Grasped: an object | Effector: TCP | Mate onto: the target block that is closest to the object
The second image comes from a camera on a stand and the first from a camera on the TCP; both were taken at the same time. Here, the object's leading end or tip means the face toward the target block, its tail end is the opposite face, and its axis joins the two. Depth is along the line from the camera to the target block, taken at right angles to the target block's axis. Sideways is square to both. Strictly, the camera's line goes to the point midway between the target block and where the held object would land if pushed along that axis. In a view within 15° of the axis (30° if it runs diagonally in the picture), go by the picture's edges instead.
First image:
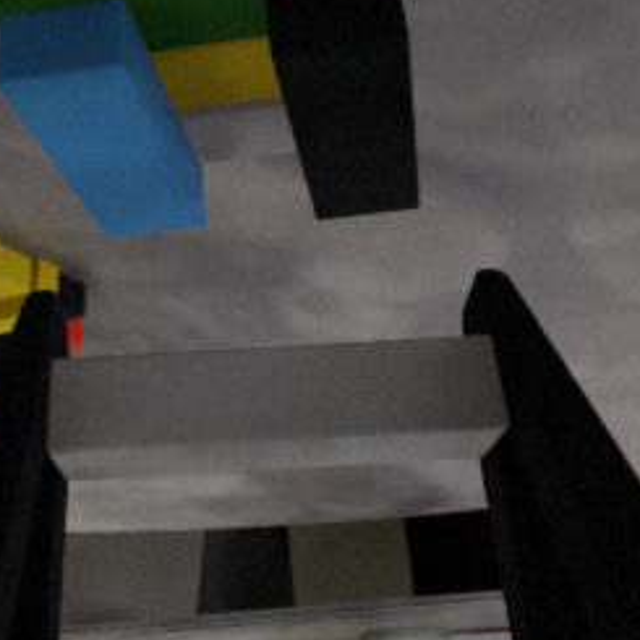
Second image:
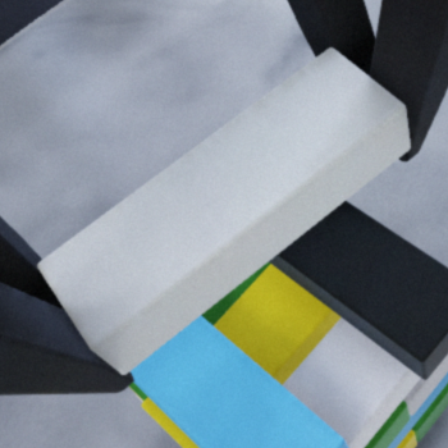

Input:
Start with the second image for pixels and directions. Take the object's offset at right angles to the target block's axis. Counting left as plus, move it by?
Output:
4 mm
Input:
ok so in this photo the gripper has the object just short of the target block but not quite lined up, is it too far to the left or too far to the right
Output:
too far to the right
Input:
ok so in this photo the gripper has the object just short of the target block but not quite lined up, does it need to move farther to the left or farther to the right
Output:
farther to the left
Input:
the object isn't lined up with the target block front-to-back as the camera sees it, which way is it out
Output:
forward, toward the camera
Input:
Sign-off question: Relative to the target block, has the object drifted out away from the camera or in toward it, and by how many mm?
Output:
In toward the camera, 4 mm
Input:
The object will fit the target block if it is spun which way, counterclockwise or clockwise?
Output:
counterclockwise
